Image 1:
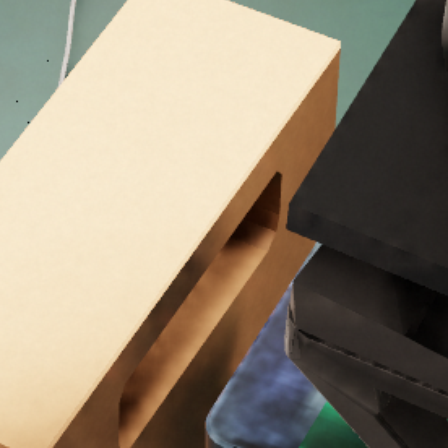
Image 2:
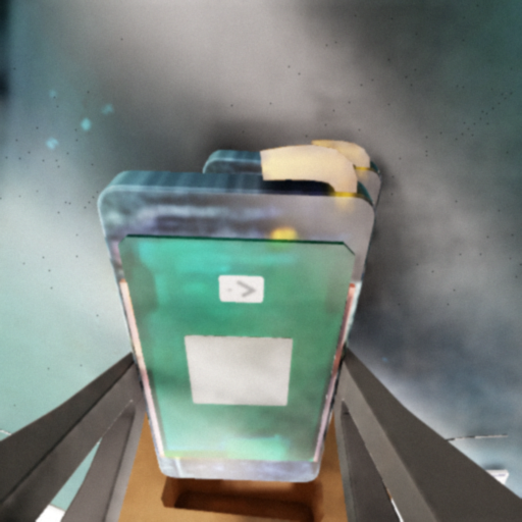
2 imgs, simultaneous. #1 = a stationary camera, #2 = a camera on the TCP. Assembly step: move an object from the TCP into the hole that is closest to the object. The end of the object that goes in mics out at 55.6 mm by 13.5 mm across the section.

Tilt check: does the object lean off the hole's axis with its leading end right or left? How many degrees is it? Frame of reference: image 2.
0.7 degrees right

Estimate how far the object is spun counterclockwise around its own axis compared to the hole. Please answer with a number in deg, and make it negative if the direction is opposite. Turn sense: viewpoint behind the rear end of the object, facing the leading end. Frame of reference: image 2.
+3.3

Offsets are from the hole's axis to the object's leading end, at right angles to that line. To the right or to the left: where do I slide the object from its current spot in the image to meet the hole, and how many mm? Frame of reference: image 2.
To the right, 1.7 mm

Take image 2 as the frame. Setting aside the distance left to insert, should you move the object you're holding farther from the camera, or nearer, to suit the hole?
Nearer

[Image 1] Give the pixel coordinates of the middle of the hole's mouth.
(202, 310)

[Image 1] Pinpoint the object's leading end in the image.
(267, 337)

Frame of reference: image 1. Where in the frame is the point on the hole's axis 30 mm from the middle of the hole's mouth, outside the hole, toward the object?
(360, 372)

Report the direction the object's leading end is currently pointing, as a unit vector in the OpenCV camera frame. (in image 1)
[-0.90, -0.33, 0.30]

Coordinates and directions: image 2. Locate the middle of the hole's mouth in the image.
(243, 488)

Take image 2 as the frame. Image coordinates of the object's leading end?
(240, 465)

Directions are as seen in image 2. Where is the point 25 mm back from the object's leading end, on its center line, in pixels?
(239, 426)

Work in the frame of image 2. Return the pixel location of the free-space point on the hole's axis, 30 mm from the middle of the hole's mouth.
(245, 445)

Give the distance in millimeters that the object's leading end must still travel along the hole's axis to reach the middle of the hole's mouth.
11.6 mm

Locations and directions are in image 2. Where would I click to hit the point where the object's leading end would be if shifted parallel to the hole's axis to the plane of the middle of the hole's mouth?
(239, 480)

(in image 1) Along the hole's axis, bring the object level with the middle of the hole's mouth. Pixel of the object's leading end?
(206, 314)
